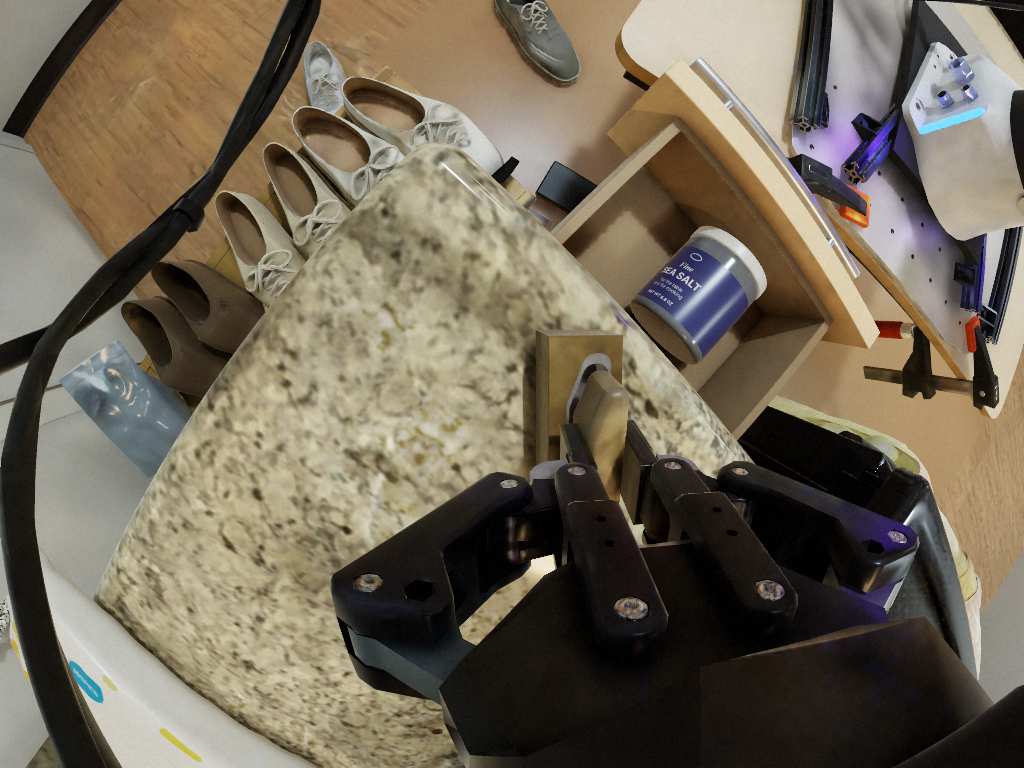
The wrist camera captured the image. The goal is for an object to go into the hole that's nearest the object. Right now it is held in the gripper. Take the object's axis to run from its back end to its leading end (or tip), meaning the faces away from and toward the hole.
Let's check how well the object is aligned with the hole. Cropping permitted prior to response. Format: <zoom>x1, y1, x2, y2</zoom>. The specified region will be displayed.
<zoom>430, 310, 680, 560</zoom>
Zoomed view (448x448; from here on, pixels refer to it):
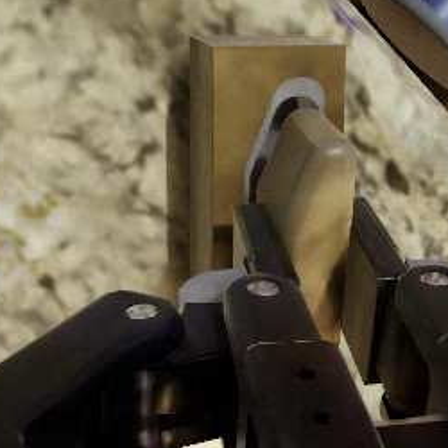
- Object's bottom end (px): (283, 230)
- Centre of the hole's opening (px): (281, 224)
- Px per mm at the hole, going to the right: 4.5
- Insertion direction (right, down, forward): [-0.10, -0.18, 0.98]
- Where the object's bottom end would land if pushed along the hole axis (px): (280, 226)

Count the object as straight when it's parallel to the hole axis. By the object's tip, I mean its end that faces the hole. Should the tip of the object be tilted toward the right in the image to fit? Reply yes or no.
no

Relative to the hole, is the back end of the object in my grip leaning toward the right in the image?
No

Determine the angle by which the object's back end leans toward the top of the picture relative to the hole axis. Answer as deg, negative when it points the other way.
-5.7

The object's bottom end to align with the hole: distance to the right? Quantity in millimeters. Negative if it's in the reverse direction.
0
